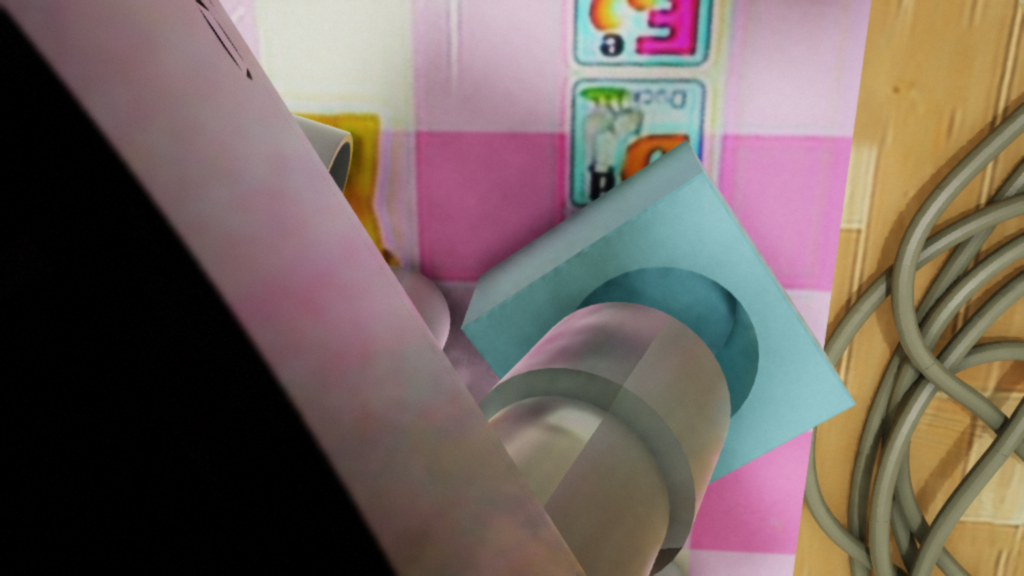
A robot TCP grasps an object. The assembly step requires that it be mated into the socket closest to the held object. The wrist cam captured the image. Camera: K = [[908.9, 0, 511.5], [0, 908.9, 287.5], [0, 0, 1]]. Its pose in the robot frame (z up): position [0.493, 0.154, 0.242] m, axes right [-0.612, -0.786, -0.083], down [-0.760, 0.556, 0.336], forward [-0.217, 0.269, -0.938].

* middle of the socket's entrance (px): (658, 360)
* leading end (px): (626, 399)
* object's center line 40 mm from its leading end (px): (566, 491)
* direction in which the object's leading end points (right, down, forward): [0.38, -0.30, 0.88]
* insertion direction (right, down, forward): [0.08, -0.34, 0.94]
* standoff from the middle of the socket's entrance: 25 mm
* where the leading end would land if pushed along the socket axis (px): (623, 353)
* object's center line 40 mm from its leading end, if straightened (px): (634, 503)
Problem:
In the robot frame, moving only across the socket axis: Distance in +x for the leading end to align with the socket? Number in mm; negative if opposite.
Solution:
-6
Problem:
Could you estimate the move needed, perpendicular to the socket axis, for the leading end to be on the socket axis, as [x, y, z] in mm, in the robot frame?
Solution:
[-6.4, -5.8, 0.0]
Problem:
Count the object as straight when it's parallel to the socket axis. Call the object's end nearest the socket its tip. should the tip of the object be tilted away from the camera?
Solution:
no
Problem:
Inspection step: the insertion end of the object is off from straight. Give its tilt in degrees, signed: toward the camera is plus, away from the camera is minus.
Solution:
-4°
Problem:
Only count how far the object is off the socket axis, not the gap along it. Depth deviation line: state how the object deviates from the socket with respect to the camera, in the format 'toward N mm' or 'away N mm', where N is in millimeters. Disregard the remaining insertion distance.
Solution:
toward 3 mm
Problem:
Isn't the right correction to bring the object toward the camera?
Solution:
No
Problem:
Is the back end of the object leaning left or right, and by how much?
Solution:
Left, 17°
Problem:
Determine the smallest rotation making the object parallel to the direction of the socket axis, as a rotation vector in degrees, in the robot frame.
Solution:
[13, -11, 0]
